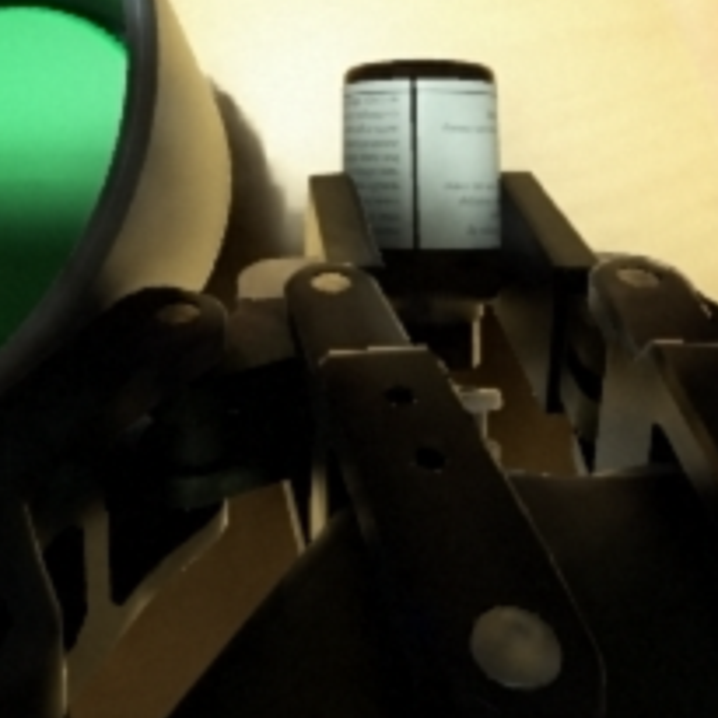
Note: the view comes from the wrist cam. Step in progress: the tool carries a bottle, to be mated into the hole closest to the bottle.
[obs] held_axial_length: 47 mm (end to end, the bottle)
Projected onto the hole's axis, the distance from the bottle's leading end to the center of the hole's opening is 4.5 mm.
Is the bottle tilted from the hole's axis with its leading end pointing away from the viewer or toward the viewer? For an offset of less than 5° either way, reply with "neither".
Away

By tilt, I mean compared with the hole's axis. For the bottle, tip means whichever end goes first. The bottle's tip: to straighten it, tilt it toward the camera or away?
Toward, by 8°.

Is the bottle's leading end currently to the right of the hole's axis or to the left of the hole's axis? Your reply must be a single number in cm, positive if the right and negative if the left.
0.00

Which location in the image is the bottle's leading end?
(423, 361)

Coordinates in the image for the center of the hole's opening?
(424, 389)

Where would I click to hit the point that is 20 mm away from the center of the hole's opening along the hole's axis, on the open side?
(420, 264)

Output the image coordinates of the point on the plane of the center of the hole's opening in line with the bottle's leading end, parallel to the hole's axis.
(424, 391)
